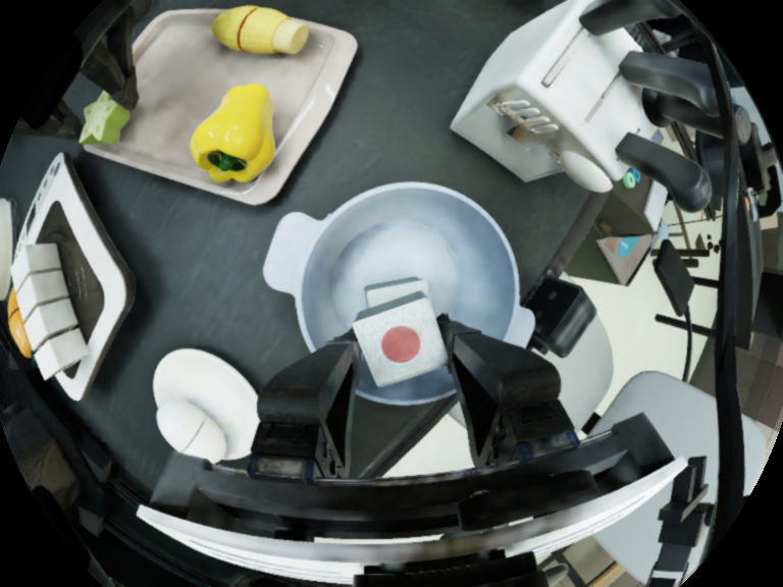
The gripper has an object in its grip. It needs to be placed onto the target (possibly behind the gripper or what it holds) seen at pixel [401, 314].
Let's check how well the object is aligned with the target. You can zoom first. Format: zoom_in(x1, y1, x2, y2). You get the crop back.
zoom_in(300, 250, 440, 390)
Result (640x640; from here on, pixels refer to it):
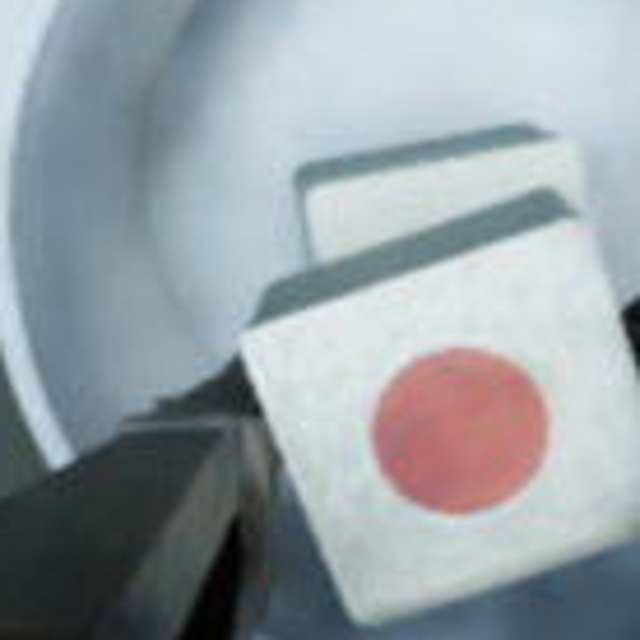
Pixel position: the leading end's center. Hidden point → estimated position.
[456, 372]
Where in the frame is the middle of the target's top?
[464, 294]
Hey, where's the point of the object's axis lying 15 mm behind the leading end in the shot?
[462, 413]
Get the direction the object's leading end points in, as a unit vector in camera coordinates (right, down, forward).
[-0.02, -0.16, 0.99]
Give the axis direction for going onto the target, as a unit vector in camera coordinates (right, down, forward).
[-0.17, -0.16, 0.97]
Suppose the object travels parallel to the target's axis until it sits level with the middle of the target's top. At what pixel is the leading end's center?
[430, 336]
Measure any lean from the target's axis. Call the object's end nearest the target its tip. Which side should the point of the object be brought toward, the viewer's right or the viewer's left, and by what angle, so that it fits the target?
The viewer's left, 9°
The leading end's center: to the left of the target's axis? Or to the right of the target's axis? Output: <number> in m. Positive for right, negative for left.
-0.0046
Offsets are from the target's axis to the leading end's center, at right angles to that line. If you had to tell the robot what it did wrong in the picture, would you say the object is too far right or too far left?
I'd say it's too far left.
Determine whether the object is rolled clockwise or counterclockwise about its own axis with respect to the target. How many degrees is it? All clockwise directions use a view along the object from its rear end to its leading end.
10° counterclockwise
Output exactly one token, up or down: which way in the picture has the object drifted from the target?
down
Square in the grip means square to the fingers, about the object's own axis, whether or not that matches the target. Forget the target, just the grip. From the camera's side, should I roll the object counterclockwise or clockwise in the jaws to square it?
clockwise
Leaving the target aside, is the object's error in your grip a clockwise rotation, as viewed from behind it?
No
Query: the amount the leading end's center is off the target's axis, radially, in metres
0.0071
